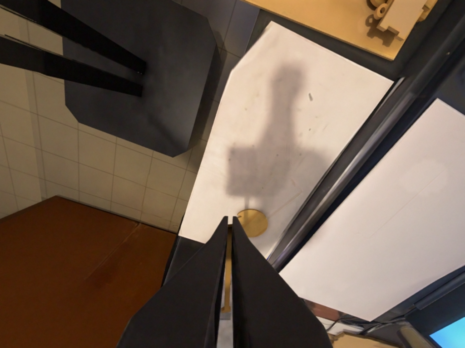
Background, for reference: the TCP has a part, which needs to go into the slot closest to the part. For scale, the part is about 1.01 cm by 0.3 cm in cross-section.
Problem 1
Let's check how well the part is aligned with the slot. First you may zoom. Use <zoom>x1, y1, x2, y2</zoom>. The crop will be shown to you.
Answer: <zoom>170, 248, 270, 348</zoom>
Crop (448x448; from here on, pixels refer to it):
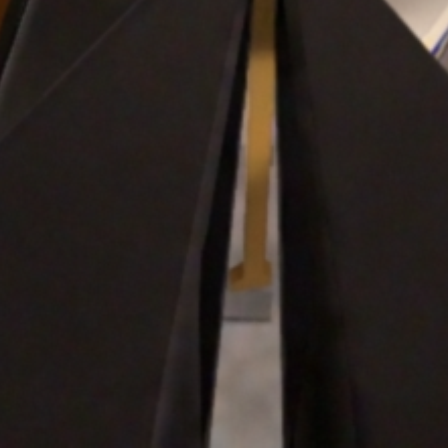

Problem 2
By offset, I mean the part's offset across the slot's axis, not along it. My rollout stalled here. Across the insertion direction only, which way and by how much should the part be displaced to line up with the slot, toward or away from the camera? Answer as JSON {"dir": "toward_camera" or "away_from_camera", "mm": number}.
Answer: {"dir": "away_from_camera", "mm": 4.4}

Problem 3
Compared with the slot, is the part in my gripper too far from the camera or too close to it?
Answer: It's too close to the camera.

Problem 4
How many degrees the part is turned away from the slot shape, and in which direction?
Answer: 9° counterclockwise

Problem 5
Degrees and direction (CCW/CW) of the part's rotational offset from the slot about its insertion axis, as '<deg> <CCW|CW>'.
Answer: 9 CCW
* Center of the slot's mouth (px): [247, 306]
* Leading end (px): [251, 280]
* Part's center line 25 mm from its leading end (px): [253, 216]
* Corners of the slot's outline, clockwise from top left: [222, 291], [272, 292], [272, 322], [220, 321]
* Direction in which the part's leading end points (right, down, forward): [-0.04, 0.93, 0.36]
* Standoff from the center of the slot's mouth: 21.3 mm
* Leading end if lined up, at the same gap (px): [250, 257]
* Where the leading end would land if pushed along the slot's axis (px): [248, 330]
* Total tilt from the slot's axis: 1°
